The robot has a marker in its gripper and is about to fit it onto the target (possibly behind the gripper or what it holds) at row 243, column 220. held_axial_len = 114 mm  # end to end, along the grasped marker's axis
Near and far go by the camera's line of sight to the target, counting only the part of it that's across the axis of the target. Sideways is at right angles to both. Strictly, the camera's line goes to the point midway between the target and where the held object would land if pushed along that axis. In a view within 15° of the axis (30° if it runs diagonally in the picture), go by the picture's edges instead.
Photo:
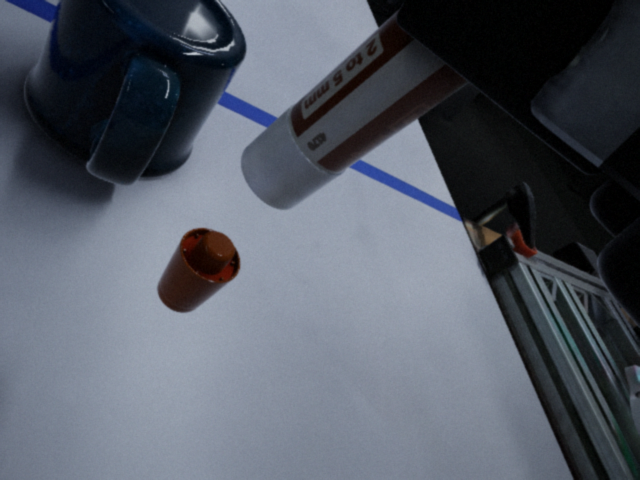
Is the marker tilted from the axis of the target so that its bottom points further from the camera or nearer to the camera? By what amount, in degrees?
further, 4°
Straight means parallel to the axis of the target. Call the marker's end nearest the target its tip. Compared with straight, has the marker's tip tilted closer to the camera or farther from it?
Farther from the camera.
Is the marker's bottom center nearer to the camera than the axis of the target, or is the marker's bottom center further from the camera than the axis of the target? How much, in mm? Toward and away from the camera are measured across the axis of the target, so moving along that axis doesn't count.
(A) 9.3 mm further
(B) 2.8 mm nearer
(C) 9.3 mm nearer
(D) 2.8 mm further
B
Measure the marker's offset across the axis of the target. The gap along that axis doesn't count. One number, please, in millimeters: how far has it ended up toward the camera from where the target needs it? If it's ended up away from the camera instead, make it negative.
+2.8 mm
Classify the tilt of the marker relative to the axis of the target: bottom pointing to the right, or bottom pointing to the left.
left
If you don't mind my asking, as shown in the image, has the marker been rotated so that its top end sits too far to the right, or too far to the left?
Its top end sits 9° too far to the right.
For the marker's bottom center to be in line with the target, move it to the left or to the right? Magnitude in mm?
right, 0.9 mm
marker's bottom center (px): (271, 176)
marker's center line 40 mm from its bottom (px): (405, 69)
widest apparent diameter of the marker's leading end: 77 px
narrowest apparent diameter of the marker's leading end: 46 px
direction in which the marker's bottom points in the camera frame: [-0.68, 0.41, 0.61]
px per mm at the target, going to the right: 3.6
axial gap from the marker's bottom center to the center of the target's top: 30.7 mm
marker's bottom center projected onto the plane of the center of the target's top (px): (213, 247)
